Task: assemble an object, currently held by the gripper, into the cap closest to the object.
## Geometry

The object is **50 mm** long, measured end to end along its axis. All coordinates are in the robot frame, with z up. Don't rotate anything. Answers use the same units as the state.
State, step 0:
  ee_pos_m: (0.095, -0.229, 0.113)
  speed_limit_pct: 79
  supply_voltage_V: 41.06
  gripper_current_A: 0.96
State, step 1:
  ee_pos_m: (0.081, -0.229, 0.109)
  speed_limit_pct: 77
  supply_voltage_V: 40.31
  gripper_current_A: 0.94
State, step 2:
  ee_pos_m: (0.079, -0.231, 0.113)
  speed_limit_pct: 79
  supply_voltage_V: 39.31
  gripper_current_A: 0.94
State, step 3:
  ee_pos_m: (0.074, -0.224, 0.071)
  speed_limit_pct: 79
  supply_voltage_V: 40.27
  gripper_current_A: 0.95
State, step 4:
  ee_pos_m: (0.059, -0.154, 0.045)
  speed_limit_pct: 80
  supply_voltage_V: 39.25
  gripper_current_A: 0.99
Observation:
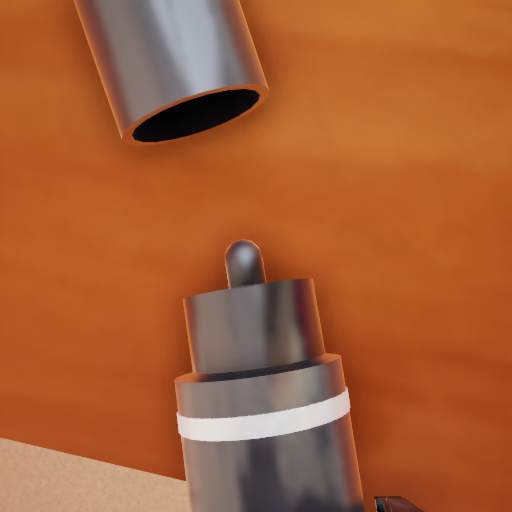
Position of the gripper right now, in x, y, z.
(0.059, -0.154, 0.045)
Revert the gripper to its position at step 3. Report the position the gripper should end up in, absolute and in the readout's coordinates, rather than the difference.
(0.074, -0.224, 0.071)
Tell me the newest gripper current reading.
0.99 A
